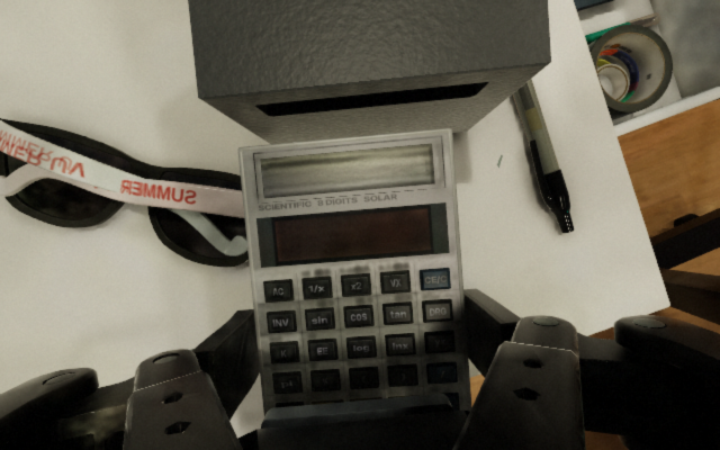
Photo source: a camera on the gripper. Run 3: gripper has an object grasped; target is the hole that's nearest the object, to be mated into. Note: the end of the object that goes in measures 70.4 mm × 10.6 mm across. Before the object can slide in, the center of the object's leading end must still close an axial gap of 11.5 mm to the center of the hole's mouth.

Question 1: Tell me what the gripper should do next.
Move the object 9.7 mm right and 3.0 mm to the near side. Then guide it straight in.

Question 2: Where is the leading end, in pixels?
(344, 140)

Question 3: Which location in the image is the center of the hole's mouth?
(370, 100)

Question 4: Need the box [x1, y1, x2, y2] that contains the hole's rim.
[254, 81, 489, 117]

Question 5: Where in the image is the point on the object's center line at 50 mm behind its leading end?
(356, 286)

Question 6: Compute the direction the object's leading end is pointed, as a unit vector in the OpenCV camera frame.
[-0.08, -1.00, -0.04]

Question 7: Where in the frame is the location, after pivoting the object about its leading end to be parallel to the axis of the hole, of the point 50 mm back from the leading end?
(357, 286)

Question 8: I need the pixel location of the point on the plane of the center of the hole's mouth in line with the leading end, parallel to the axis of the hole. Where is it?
(341, 106)

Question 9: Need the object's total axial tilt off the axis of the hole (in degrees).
0°

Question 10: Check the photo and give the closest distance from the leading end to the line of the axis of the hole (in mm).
10.1 mm
